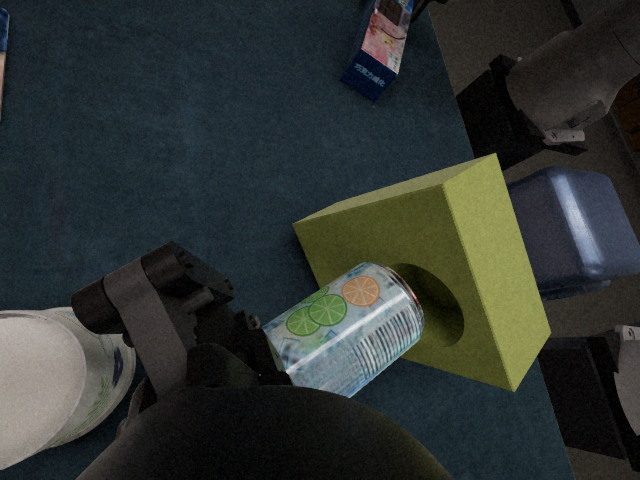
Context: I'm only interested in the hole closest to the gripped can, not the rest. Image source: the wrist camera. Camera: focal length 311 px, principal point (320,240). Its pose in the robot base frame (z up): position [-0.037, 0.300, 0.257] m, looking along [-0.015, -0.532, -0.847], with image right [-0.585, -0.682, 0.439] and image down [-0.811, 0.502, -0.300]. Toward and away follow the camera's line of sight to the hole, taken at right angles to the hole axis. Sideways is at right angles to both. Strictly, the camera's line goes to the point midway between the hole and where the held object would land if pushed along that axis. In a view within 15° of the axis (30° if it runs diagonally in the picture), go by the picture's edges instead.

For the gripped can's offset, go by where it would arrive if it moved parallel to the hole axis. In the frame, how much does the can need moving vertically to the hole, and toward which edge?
13.0 mm, toward the bottom edge
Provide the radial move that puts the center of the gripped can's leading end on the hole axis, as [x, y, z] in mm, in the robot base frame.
[-11.5, 1.3, 6.6]
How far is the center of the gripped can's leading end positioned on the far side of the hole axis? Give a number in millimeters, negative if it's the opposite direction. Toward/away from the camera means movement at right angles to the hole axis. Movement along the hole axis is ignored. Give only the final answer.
2.6
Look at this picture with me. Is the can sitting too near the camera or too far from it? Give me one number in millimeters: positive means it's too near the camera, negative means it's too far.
-2.6 mm
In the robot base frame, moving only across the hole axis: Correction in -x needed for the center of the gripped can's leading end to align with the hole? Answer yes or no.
Yes
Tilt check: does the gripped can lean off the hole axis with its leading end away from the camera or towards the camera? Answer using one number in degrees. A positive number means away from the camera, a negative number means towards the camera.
-10.9
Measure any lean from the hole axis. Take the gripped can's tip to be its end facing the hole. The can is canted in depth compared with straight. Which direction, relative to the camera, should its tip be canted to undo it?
Away from the camera
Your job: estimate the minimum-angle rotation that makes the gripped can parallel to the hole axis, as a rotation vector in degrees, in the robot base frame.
[11, -1, -1]
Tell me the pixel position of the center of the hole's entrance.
(417,305)
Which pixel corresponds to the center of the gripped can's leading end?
(392,297)
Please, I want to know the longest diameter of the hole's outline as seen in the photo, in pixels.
102 px
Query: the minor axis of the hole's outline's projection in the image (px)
61 px
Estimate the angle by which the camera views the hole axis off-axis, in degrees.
50.6°
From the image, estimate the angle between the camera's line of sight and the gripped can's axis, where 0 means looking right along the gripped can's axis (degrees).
64.0°
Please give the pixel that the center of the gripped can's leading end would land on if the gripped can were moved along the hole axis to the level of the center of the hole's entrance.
(400,290)
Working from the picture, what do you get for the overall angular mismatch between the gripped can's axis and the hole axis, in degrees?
11.3°
